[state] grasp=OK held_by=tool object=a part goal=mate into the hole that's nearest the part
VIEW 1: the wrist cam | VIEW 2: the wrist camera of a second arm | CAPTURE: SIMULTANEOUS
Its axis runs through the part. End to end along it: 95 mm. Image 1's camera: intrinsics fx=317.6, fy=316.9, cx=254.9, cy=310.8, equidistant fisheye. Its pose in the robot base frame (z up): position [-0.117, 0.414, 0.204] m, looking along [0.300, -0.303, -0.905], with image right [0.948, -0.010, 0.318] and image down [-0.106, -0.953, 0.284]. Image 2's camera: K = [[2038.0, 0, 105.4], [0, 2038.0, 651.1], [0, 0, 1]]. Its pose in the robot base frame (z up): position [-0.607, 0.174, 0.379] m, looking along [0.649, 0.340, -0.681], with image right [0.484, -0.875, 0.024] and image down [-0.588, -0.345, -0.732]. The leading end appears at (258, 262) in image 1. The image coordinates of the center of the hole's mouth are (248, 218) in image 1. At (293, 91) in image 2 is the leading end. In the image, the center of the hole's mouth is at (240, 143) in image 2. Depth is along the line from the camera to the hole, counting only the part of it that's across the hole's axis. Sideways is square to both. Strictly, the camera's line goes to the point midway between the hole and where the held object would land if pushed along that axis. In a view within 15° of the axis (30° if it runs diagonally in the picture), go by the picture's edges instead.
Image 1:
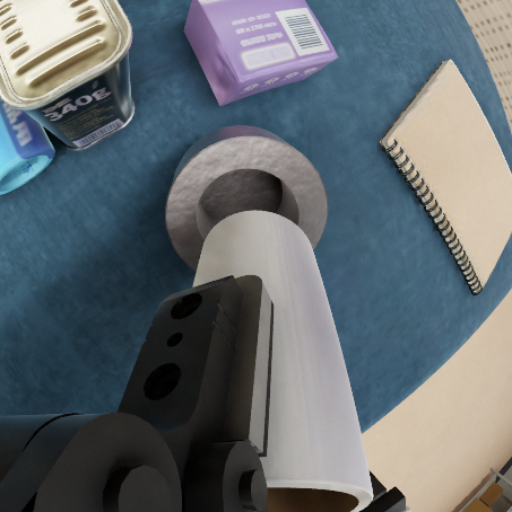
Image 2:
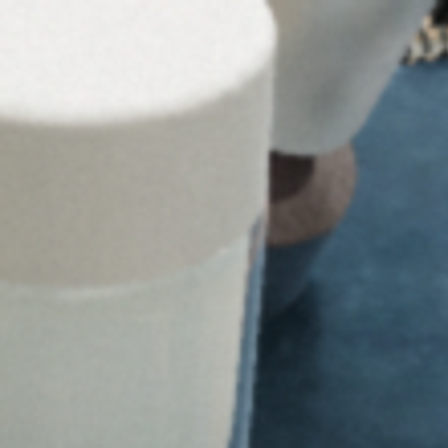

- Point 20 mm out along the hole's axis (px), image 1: (254, 236)
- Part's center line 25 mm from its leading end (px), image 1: (259, 301)
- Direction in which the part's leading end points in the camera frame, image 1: [-0.01, -0.66, 0.75]
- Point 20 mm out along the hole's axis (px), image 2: (262, 101)
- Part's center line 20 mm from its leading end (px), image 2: (314, 52)
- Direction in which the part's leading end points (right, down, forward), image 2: [-0.23, 0.33, 0.92]
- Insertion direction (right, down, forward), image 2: [-0.27, 0.44, 0.86]
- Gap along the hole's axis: 29.7 mm
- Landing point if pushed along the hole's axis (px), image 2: (260, 154)
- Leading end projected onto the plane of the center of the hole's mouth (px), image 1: (249, 231)

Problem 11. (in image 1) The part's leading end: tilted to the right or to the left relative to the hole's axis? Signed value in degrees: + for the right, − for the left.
7

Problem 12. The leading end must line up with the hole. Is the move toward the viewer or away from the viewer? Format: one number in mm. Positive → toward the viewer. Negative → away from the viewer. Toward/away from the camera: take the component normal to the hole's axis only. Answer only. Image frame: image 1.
7.0

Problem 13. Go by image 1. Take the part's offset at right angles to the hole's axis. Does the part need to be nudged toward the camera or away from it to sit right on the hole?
Toward it

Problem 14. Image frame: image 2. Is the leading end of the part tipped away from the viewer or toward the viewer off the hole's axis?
Away

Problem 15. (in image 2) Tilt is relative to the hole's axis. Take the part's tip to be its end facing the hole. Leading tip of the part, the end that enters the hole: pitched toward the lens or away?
Away
